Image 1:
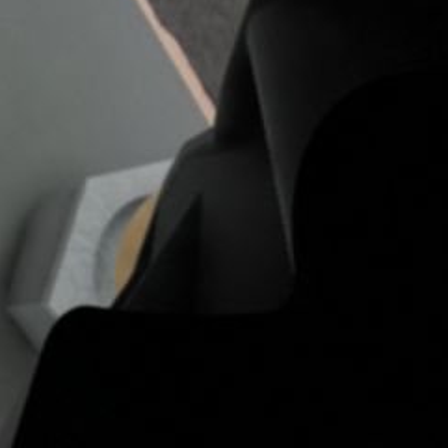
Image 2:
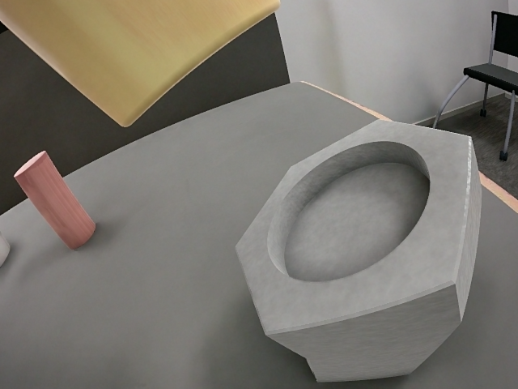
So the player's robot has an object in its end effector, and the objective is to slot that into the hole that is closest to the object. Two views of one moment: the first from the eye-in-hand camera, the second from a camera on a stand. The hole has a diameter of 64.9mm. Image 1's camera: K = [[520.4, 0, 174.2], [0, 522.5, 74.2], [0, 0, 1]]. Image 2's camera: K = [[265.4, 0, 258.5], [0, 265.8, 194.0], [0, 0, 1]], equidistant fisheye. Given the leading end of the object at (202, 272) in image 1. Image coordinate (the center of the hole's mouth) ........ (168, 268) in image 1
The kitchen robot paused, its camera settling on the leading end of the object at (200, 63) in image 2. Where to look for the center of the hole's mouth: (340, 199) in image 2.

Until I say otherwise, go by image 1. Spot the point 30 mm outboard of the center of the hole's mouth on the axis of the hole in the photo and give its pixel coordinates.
(192, 267)

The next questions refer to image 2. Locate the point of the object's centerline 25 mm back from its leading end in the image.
(149, 2)

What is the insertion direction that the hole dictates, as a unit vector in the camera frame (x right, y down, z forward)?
[0.61, 0.68, 0.40]

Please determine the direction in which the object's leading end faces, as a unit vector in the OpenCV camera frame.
[0.57, 0.66, 0.49]

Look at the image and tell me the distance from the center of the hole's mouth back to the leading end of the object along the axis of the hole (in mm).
63.7 mm

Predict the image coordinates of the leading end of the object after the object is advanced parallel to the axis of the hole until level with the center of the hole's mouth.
(319, 209)

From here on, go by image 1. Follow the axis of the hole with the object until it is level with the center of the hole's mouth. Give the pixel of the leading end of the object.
(149, 273)

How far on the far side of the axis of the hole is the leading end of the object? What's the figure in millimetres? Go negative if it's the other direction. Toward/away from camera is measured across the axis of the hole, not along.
-8.6

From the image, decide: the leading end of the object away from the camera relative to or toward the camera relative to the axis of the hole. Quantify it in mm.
Toward, 8.6 mm

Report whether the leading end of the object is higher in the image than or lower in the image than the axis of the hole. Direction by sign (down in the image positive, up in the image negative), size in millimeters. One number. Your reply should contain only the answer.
1.8

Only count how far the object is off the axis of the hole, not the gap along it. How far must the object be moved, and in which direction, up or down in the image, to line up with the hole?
1.8 mm up

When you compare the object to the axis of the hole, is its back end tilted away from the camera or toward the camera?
Away

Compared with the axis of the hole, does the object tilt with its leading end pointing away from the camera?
No

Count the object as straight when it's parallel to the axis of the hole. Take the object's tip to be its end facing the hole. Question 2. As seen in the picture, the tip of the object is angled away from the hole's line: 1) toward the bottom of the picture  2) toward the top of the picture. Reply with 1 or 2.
2

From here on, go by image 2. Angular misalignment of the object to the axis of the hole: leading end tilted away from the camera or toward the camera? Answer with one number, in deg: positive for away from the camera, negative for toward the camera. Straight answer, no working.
5

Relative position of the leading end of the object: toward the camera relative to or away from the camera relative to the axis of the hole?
Away

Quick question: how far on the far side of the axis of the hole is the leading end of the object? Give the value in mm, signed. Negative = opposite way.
3.2
